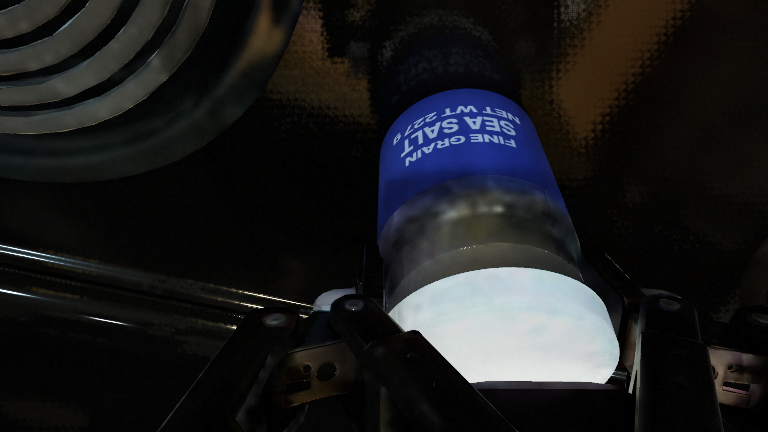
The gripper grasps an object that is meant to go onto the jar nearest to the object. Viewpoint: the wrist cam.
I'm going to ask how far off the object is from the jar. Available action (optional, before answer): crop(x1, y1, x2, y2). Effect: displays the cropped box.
crop(300, 32, 700, 432)
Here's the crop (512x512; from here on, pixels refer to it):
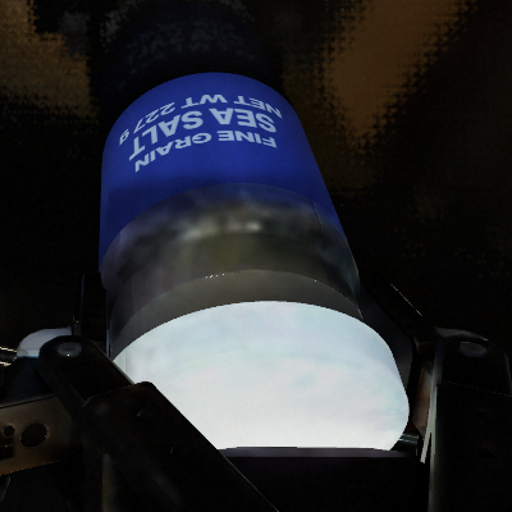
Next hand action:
Tilt the object's tail end 3° toward the camera, pivoting on its leading end. Move the object 4.7 mm toward the camera. Then guide it straight on.
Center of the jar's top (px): (237, 362)
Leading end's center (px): (243, 392)
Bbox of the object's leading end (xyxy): [100, 300, 394, 459]
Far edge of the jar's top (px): (250, 430)
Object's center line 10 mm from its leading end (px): (250, 433)
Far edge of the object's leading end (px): (256, 457)
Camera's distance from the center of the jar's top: 15.0 cm
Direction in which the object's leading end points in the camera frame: [-0.01, -0.70, 0.72]
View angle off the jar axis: 53°
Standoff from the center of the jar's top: 5.1 mm
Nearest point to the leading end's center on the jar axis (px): (240, 380)
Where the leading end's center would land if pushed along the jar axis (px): (239, 374)
